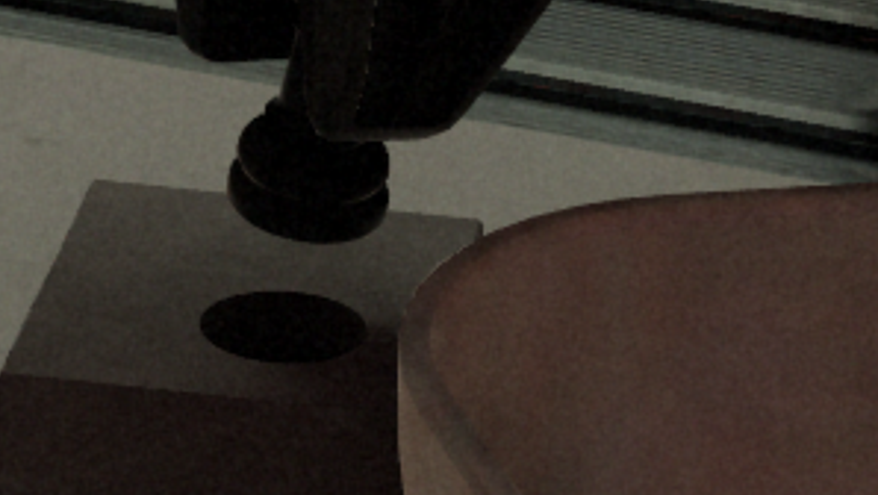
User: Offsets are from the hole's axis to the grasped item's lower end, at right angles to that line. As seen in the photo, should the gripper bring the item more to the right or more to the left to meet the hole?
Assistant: It should bring it more to the left.

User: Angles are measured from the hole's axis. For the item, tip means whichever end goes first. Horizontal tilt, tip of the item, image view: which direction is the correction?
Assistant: Right

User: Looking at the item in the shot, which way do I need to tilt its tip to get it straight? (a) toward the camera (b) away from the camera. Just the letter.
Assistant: a

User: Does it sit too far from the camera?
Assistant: Yes.

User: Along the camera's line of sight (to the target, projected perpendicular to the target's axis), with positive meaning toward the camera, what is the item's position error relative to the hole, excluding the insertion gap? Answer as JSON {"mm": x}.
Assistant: {"mm": -2}
